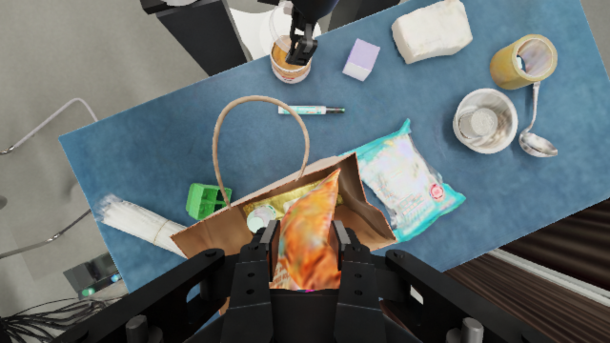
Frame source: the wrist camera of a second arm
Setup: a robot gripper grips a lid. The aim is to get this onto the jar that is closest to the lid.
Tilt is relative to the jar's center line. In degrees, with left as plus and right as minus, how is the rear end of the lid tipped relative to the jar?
-27°

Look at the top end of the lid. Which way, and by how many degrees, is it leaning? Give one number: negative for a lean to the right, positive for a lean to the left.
-27°

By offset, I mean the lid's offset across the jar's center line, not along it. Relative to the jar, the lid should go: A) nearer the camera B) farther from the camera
A

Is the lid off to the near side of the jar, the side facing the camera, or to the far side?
far
